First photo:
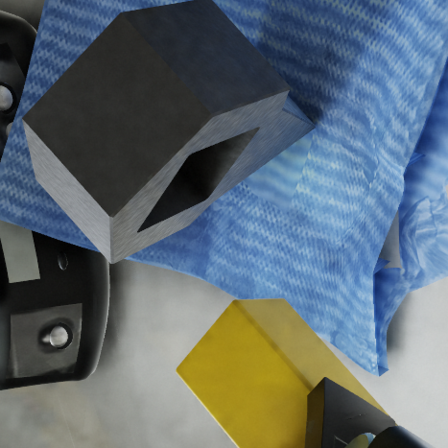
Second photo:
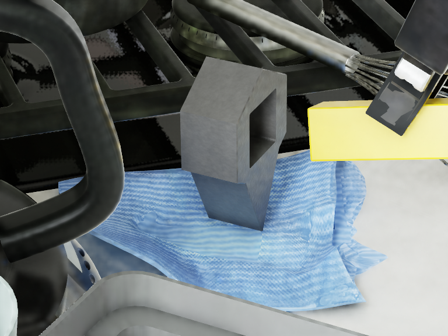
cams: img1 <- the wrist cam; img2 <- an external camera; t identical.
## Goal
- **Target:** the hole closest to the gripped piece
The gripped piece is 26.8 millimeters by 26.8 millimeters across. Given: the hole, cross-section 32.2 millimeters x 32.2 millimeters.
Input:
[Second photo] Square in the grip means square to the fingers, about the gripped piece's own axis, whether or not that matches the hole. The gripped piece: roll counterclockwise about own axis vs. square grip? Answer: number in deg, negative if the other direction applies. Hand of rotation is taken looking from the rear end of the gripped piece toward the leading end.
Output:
-6
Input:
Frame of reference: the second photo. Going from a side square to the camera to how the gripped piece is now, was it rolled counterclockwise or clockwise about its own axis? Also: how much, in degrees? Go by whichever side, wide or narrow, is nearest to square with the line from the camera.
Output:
8° counterclockwise
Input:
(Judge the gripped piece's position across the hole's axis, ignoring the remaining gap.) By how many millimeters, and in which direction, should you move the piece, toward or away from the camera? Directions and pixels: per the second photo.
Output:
20.9 mm away from the camera
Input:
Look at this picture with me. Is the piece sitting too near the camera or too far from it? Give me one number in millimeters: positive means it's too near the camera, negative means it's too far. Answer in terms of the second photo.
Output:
+20.9 mm
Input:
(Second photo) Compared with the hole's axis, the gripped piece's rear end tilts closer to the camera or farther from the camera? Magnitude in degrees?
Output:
2° farther
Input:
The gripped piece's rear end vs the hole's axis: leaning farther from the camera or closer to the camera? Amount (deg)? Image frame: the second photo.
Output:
2° farther
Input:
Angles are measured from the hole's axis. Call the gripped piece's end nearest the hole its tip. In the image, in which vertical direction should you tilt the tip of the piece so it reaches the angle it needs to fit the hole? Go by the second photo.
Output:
Up
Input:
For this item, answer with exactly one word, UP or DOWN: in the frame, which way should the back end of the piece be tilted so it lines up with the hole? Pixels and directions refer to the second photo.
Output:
DOWN
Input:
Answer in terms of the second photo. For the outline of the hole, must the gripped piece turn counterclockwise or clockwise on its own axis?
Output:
counterclockwise
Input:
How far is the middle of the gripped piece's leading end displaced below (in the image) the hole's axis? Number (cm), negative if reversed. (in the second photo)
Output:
-0.46
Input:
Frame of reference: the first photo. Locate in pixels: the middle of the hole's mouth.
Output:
(199, 179)
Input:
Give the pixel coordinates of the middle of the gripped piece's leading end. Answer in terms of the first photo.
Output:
(230, 332)
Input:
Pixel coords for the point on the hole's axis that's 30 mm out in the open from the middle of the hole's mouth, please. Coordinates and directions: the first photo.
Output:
(272, 261)
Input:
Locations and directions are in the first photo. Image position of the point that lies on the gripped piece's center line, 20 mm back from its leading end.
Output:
(276, 386)
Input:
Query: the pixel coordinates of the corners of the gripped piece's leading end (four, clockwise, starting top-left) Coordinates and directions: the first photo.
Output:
(233, 297), (284, 296), (227, 361), (172, 370)
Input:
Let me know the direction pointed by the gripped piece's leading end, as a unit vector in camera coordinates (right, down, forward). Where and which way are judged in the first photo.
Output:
[-0.64, -0.72, 0.26]
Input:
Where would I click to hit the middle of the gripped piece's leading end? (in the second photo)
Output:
(316, 131)
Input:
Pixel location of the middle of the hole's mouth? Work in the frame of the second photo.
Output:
(262, 128)
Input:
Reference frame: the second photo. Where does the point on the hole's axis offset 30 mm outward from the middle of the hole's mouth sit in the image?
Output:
(315, 140)
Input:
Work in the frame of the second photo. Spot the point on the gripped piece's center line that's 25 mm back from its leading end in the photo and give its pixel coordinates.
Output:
(364, 130)
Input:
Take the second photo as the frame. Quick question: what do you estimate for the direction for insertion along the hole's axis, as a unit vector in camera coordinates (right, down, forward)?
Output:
[-0.90, -0.22, 0.39]
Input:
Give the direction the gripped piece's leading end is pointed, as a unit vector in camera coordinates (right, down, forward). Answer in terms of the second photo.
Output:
[-0.94, 0.02, 0.35]
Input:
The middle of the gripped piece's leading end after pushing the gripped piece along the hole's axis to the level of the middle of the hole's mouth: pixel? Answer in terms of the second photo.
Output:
(250, 115)
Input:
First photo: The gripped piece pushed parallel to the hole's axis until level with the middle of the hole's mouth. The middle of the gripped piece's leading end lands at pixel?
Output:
(139, 230)
